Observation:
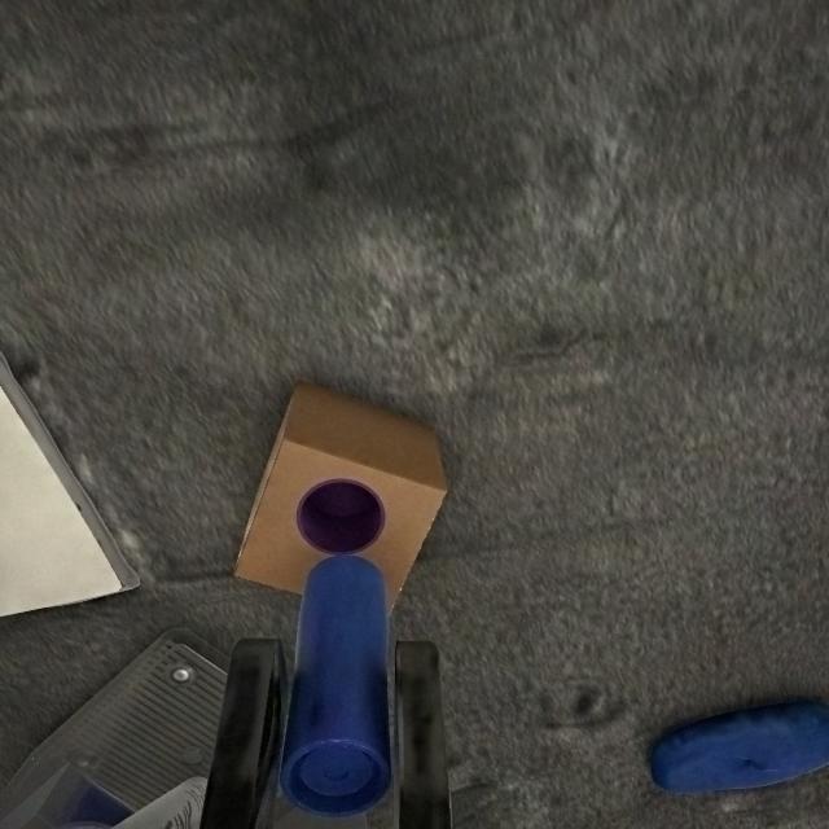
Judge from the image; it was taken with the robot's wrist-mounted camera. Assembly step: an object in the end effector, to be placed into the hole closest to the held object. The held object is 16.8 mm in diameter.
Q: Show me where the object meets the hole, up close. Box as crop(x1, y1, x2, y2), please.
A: crop(180, 339, 670, 829)
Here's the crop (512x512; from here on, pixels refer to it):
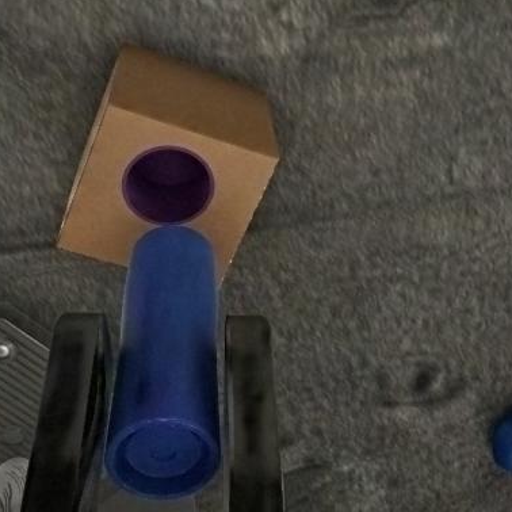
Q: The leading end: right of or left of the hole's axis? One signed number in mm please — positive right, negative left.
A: 1.7
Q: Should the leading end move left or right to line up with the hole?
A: left
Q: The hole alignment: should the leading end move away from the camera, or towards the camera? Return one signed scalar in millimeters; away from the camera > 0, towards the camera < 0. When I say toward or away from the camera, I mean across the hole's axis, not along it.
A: 0.6
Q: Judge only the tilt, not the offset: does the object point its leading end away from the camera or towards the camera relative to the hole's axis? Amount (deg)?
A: 0°
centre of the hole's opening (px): (168, 186)
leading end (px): (172, 261)
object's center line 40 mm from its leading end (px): (164, 433)
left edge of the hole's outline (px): (125, 185)
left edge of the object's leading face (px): (129, 260)
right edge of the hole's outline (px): (210, 188)
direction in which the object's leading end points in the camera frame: [-0.06, -0.39, 0.92]
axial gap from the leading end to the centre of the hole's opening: 28.4 mm
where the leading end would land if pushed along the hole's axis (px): (175, 184)
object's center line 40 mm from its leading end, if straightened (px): (165, 433)
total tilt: 0°
